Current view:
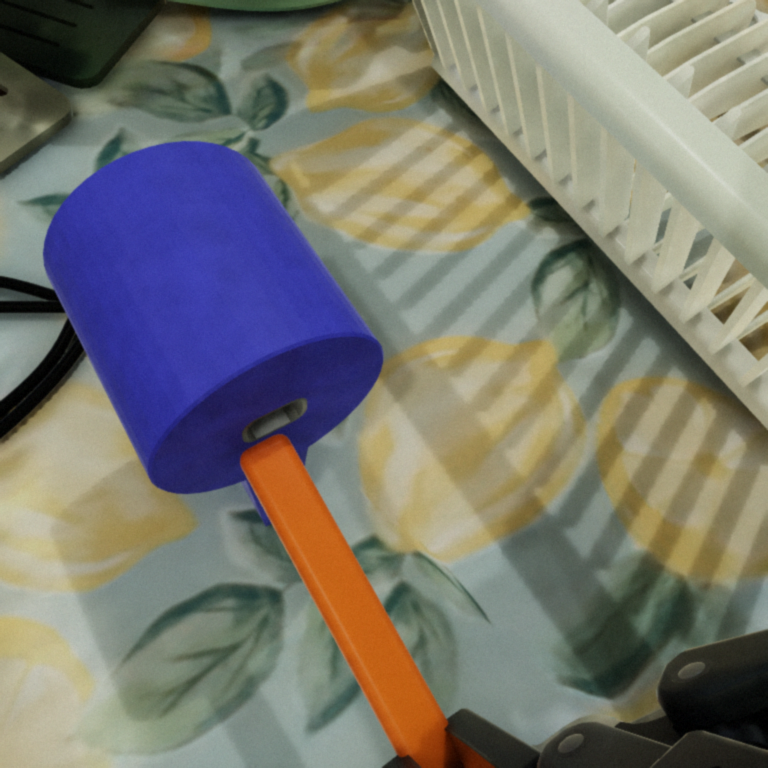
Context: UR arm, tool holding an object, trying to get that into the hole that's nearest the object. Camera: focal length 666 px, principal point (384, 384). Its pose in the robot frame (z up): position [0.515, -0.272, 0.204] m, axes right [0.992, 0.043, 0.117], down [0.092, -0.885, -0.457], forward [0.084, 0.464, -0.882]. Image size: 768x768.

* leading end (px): (260, 443)
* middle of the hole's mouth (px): (275, 420)
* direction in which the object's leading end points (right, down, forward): [-0.51, -0.84, 0.18]
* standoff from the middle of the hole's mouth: 3.0 mm
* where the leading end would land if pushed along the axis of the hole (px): (253, 431)
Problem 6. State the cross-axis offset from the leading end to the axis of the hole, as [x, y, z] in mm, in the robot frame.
[4.2, 3.0, 0.1]
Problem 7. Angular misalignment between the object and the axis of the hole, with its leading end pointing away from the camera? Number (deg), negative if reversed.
-9
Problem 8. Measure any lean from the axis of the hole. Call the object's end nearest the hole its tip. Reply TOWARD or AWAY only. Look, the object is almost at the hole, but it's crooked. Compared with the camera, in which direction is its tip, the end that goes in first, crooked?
TOWARD
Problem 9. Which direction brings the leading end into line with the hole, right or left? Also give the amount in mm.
5.1 mm right
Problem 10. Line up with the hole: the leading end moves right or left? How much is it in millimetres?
5.1 mm right
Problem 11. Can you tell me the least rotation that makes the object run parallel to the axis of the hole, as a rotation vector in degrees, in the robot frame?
[-8, -5, 0]
